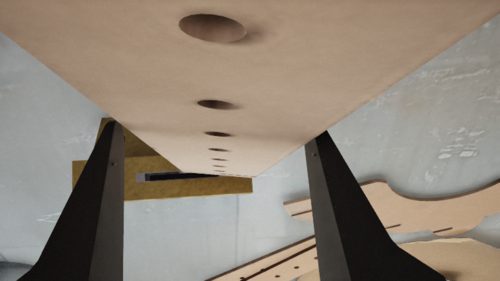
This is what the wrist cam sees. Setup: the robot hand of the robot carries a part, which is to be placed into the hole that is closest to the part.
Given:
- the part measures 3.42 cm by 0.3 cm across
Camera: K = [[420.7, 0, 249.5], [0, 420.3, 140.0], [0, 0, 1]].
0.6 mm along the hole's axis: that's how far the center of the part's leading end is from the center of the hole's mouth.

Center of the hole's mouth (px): [182, 175]
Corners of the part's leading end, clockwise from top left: [183, 165], [255, 171], [255, 178], [182, 171]
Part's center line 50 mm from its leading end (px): [218, 162]
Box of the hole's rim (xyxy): [144, 168, 219, 181]
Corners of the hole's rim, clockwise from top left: [144, 173], [218, 168], [219, 176], [145, 181]
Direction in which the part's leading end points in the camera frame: [-0.07, 0.14, 0.99]
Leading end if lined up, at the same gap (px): [181, 174]
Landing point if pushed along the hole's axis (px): [219, 172]
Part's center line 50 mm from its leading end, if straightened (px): [215, 161]
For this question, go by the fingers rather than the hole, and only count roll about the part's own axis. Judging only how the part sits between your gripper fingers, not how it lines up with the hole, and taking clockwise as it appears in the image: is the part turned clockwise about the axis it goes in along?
Yes
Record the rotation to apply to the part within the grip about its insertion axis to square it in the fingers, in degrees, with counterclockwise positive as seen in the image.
+8°
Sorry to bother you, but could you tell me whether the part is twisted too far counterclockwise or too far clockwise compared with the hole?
Clockwise
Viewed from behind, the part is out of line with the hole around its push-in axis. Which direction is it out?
Clockwise
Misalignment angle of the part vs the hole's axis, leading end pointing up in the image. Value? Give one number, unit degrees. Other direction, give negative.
0
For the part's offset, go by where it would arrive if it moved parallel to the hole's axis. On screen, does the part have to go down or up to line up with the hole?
Down
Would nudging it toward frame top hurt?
Yes
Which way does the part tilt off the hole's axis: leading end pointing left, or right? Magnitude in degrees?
Left, 1°
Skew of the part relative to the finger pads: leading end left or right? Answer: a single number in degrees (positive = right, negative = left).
-1
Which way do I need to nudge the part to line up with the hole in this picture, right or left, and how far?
Left, 18 mm
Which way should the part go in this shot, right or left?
It should go left.
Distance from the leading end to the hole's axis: 18 mm
